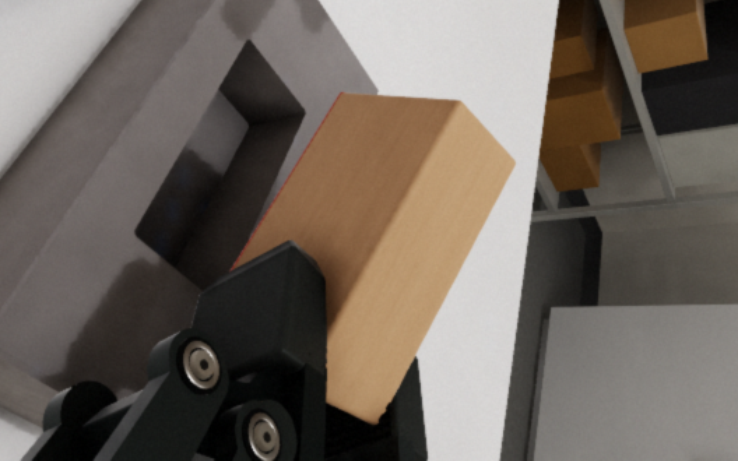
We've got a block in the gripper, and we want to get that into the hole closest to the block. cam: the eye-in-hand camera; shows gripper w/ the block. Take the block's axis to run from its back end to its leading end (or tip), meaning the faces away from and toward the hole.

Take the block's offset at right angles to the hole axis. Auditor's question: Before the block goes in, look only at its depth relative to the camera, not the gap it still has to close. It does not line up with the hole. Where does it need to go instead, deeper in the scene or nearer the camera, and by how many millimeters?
Deeper in the scene, 3.1 mm

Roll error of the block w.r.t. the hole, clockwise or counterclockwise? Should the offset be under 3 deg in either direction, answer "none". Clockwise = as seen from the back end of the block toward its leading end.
counterclockwise

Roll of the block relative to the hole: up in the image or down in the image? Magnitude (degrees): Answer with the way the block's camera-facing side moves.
down, 8.1 deg

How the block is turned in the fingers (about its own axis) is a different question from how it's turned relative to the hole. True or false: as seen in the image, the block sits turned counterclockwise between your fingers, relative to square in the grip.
True

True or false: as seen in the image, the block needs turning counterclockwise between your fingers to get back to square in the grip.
False

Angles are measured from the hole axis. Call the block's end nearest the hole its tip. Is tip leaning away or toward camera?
away

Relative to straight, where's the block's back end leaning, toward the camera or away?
It's leaning toward the camera.

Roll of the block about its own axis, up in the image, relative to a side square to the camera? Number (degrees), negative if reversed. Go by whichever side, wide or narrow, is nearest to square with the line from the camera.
+12.8

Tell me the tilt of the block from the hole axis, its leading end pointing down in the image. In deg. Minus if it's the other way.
-13.3
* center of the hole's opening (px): x=234, y=162
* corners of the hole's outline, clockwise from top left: x=248, y=37, x=306, y=112, x=218, y=304, x=132, y=233
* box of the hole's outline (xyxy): [132, 37, 306, 304]
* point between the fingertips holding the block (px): x=317, y=300
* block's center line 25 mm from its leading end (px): x=399, y=255
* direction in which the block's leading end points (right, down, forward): [-0.60, -0.15, 0.79]
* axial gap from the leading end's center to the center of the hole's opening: 18.0 mm
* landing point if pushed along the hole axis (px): x=233, y=230
